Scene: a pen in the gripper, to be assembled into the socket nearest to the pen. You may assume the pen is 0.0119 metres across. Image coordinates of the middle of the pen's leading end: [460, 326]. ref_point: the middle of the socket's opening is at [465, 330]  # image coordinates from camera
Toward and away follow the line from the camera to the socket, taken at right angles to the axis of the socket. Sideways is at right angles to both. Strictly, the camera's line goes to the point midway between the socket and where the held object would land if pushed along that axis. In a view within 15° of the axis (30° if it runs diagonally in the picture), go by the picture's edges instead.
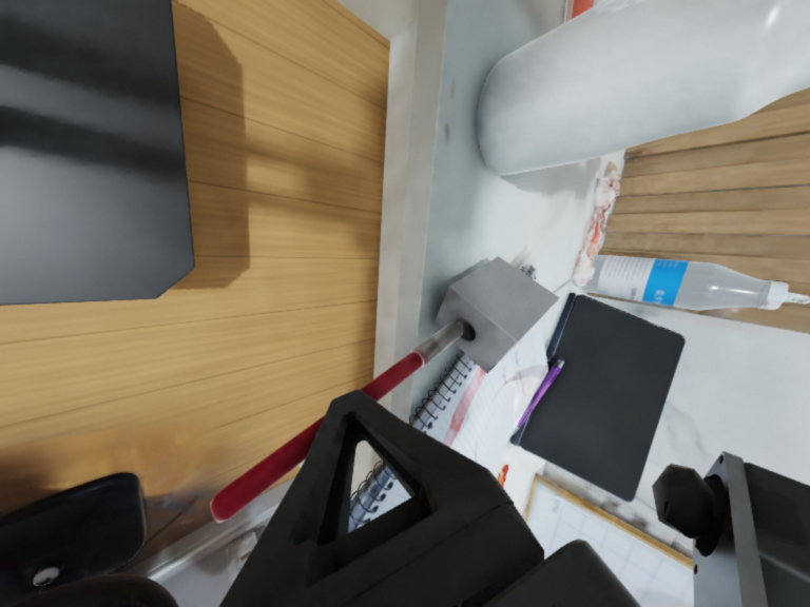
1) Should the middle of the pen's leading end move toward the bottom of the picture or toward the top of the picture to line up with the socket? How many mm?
down, 4.7 mm
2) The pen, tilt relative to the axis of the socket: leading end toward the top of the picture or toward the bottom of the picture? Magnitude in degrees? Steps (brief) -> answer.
Leading end at [460, 326]
50 mm back along its center line: [406, 367]
If it were straight, that would be at [406, 367]
The difference has a component of 0.5 px toward the top of the picture
At about 1.79 px/mm, that's 0.5 / 1.79 = 0.3 mm
Its back end leans asin(0.3 / 50) = 0° that way
Answer: 0°
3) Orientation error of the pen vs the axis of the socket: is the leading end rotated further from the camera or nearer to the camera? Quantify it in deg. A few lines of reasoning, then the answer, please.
If it were straight, the pen would be seen about 50° from end-on
It's seen about 51° from end-on
Its back end leans 51 - 50 = 1° further from the camera, so its leading end points nearer to the camera
Answer: nearer, 1°
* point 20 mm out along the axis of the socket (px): [446, 346]
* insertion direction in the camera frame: [0.73, -0.43, 0.53]
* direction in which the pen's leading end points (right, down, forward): [0.74, -0.42, 0.53]
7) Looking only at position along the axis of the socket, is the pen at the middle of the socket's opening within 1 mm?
yes
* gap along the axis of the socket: 0.7 mm
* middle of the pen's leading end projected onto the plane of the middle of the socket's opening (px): [461, 325]
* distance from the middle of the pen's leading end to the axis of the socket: 4.7 mm
